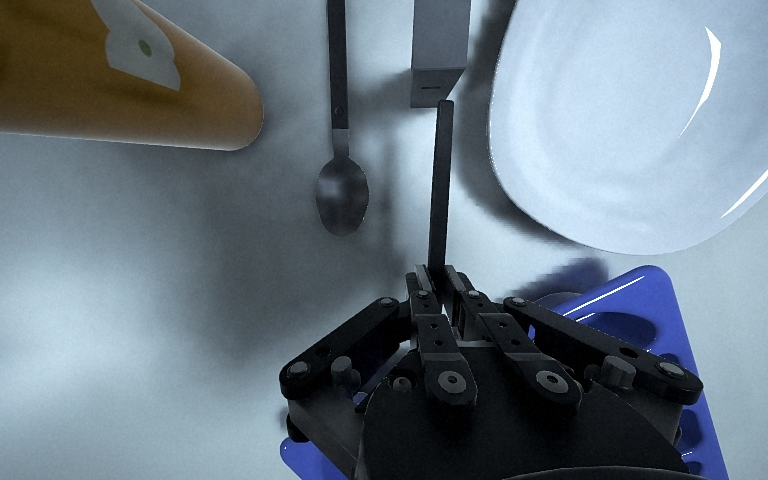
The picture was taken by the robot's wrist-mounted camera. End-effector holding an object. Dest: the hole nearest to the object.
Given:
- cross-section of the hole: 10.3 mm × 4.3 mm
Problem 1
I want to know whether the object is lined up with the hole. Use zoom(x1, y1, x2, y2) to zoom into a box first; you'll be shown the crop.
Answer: zoom(390, 40, 500, 150)
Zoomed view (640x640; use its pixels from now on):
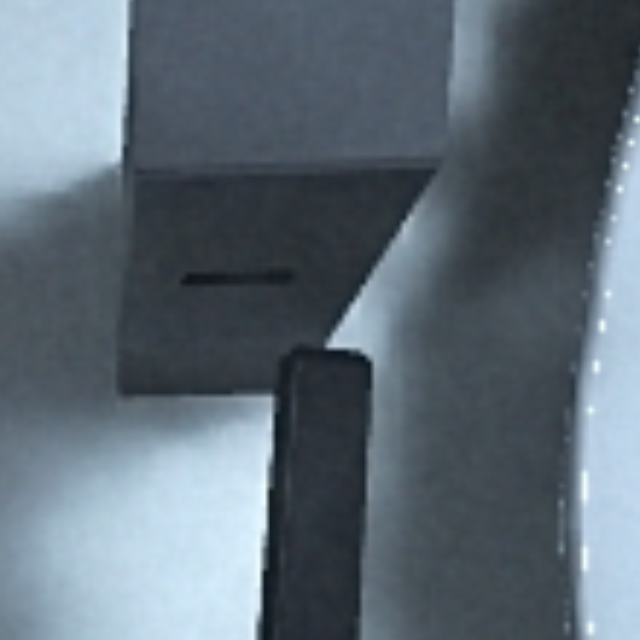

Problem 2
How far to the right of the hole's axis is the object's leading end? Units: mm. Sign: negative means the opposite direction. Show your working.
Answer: Leading end at (326, 348), hole at (239, 278)
Gap along the axis ≈ 6.7 mm
Pushed straight in, it lands at (331, 263)
Its miss has a component of 91.0 px right
Scale that way ≈ 11.46 px/mm
Offset = 91.0 / 11.46 = 7.9 mm
Final answer: 7.9

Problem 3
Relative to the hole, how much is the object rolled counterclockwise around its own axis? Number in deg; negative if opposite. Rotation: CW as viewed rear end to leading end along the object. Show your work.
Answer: Across its leading end, its midline runs from (285, 344) to (366, 352)
Matched to the hole, that would run from (278, 349) to (374, 347)
So it's rolled about 25° clockwise
Final answer: -25

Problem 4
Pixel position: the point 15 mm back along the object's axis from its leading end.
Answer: (315, 530)

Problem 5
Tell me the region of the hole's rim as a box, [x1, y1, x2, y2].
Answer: [181, 269, 300, 286]

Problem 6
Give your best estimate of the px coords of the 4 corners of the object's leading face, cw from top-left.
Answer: (276, 348), (294, 340), (376, 349), (357, 356)

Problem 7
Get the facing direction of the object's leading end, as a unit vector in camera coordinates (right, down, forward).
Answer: [0.00, -0.96, -0.28]

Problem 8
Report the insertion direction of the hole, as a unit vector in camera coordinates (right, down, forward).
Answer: [-0.01, -0.96, -0.29]

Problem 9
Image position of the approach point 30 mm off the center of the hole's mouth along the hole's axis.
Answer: (226, 629)

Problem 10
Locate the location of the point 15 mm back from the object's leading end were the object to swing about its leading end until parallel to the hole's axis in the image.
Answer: (316, 530)

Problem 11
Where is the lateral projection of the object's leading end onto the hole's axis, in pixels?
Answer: (236, 360)

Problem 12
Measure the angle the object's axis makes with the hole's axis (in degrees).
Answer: 1 degree
